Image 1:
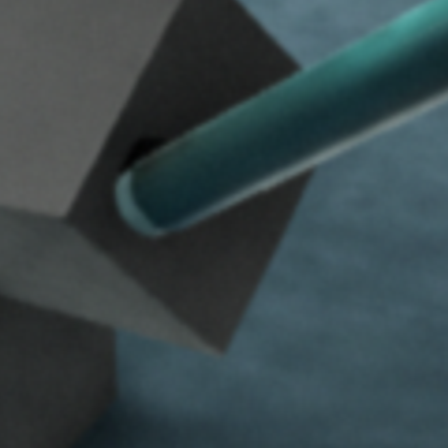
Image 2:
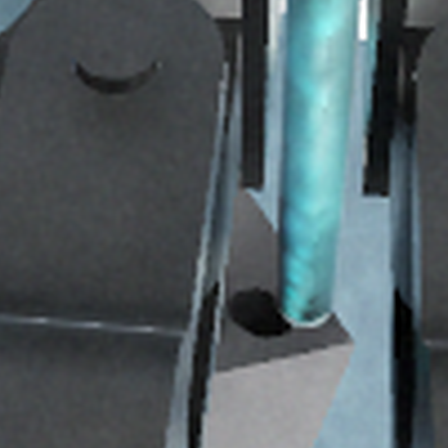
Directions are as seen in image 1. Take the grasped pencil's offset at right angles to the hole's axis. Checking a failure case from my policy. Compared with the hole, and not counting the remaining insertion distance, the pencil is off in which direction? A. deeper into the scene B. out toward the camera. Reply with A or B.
B

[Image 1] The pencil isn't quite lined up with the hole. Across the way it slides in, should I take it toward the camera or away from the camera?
away

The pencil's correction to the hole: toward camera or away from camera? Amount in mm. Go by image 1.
Away from camera, 3.5 mm.

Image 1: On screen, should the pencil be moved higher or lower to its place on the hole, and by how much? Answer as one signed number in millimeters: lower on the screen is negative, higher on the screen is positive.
+3.1 mm

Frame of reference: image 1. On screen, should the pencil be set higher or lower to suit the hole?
higher

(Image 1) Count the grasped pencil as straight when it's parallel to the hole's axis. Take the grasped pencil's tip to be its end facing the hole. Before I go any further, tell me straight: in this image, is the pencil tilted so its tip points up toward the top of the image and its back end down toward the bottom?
No
